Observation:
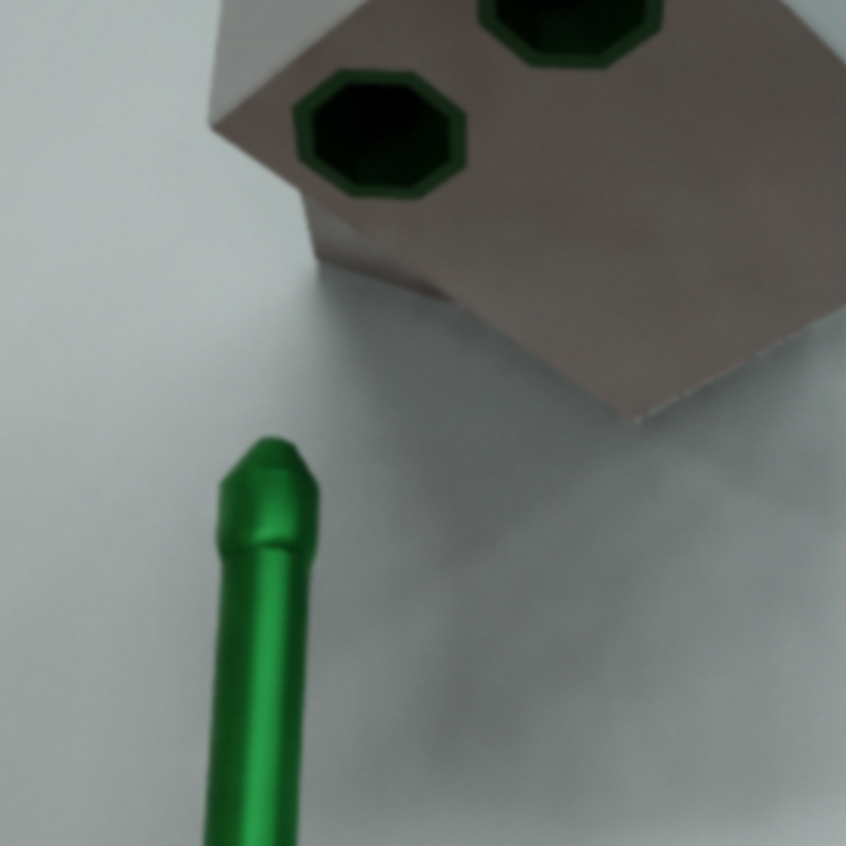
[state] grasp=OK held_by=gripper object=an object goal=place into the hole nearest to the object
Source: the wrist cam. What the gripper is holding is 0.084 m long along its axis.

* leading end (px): x=273, y=445
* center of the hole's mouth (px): x=381, y=137
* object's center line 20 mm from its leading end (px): x=257, y=739
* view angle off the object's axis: 57.3 degrees
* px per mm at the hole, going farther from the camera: 10.8
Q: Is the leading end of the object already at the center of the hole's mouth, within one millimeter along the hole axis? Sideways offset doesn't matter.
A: no
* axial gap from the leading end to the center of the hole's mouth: 27 mm
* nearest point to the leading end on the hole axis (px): x=358, y=458
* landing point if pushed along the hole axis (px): x=303, y=122
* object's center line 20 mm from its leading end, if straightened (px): x=247, y=731
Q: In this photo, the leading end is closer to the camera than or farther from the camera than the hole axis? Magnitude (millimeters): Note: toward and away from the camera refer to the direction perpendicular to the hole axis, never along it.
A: 0 mm
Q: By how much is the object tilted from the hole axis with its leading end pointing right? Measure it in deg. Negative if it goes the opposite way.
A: -1.7
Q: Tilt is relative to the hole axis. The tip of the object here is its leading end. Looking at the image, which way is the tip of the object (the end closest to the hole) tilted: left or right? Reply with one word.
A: left
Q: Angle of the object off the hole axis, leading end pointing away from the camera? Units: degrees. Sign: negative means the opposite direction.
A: -2.9
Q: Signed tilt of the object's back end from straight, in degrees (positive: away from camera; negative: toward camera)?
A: +2.9°
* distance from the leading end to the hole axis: 5 mm
